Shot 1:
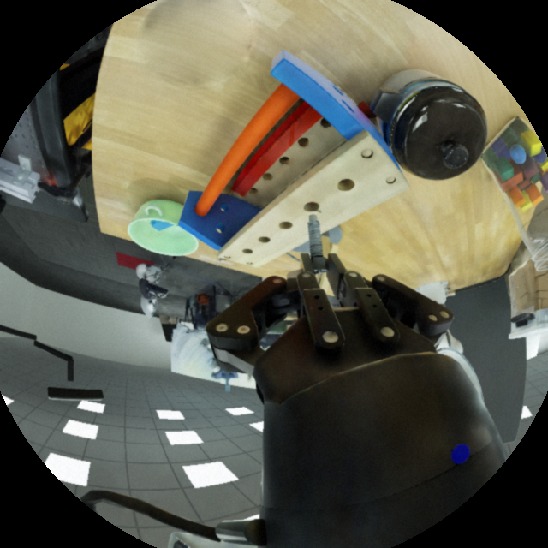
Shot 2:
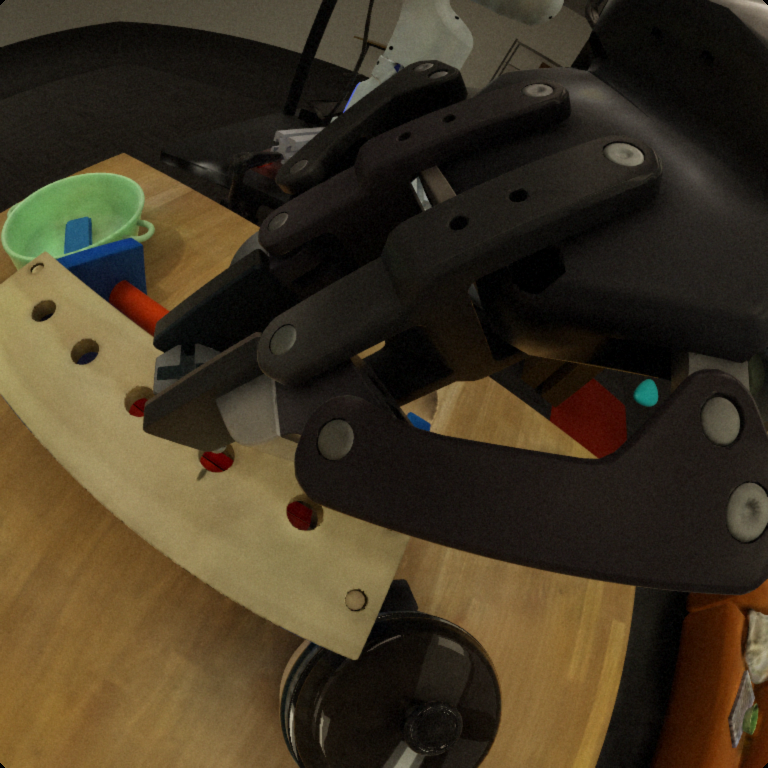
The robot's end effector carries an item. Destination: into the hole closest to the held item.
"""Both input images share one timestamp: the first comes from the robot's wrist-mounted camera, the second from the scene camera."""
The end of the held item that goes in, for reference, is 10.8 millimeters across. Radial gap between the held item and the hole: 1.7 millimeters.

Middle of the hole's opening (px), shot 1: (311, 207)
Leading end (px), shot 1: (312, 215)
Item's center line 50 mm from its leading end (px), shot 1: (318, 270)
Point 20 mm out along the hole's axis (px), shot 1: (313, 224)
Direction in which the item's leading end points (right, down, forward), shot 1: [-0.03, -0.98, 0.20]
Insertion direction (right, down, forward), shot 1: [0.03, -0.94, 0.34]
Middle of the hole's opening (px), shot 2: (216, 454)
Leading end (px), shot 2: (217, 444)
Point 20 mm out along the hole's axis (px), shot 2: (215, 432)
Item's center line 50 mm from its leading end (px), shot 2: (187, 373)
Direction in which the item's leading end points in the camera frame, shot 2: [-0.25, 0.49, 0.84]
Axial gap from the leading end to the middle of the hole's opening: 10.3 mm
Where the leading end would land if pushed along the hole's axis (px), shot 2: (217, 455)
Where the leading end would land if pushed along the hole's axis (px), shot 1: (311, 206)
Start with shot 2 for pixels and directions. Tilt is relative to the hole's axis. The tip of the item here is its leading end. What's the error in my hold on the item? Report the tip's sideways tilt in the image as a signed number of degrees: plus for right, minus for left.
9°
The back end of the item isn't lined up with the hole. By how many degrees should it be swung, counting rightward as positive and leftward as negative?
+9°
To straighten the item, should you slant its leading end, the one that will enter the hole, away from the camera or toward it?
toward
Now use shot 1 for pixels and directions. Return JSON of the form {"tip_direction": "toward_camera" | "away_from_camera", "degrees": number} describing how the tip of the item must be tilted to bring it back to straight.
{"tip_direction": "away_from_camera", "degrees": 9}
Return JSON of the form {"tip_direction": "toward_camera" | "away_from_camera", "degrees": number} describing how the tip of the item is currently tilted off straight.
{"tip_direction": "toward_camera", "degrees": 9}
